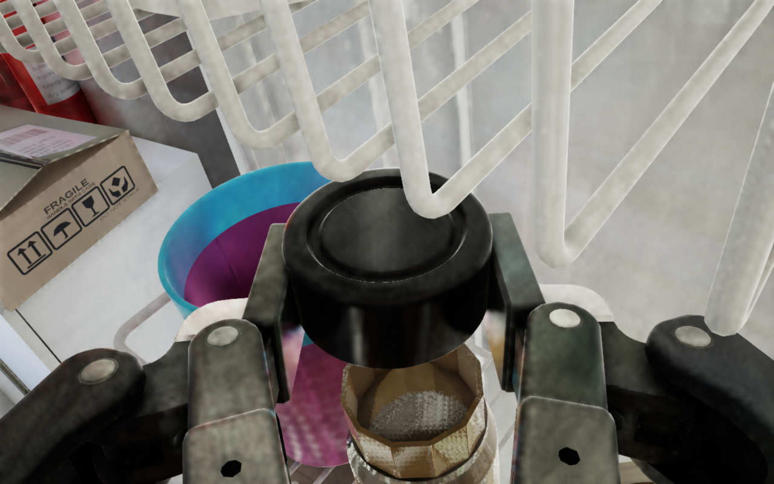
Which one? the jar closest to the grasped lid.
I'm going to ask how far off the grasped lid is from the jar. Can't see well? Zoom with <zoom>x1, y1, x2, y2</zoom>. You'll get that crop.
<zoom>240, 140, 580, 480</zoom>
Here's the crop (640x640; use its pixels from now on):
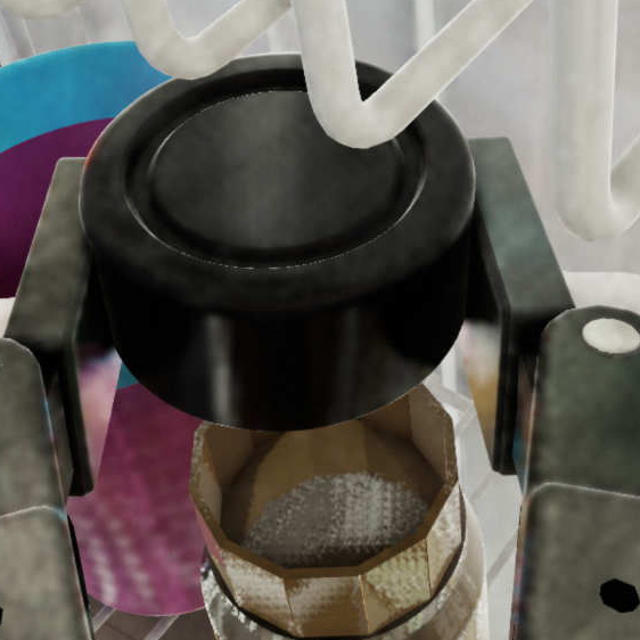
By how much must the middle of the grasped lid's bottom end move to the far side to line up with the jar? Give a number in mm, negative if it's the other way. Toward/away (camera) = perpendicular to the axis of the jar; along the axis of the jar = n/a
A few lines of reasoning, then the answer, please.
Bottom at [286, 284], jar at [320, 454]
Gap along the axis ≈ 32.3 mm
Pushed straight on, it lands at [315, 444]
Its miss has a component of 10.9 px to the far side
Scale that way ≈ 5.95 px/mm
Offset = 10.9 / 5.95 = 1.8 mm
Answer: -1.8
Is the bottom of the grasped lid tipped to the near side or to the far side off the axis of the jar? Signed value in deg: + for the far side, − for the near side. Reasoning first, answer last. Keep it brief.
If it were straight, the grasped lid would be seen about 44° from end-on
It's seen about 44° from end-on
Its top leans 44 - 44 = 0°
Answer: 0
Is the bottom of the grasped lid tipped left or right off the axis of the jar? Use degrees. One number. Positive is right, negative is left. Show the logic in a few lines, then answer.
Bottom at [286, 284]
10 mm back along its center line: [280, 224]
If it were straight, that would be at [274, 224]
The difference has a component of 5.7 px right
At about 8.68 px/mm, that's 5.7 / 8.68 = 0.7 mm
Its top leans asin(0.7 / 10) = 4° that way, so its bottom points left
Answer: -4
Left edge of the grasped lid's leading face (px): [106, 309]
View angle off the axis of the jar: 36 degrees
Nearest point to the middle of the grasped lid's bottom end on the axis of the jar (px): [290, 294]
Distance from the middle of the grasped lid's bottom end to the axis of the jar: 1.9 mm
